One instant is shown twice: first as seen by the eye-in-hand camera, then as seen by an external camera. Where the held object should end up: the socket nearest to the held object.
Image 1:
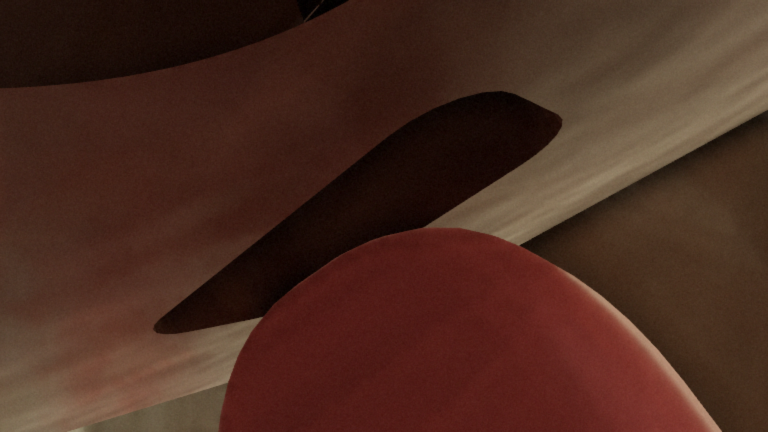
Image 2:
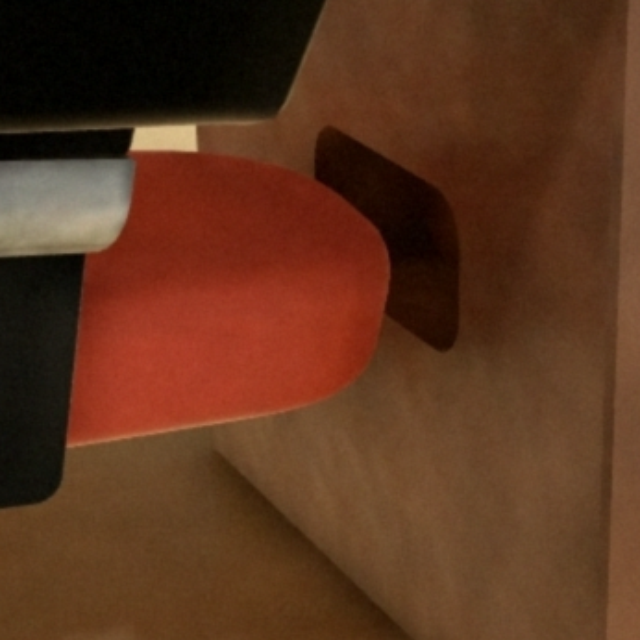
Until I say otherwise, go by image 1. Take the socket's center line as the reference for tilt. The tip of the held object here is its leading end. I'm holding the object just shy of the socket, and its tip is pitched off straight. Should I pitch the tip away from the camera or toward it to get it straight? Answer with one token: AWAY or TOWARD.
TOWARD

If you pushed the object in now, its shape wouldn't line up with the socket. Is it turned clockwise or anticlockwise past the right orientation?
It's turned clockwise past it.

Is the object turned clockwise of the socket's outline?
Yes.

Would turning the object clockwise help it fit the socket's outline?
No.

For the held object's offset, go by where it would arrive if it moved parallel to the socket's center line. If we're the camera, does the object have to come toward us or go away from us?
toward us
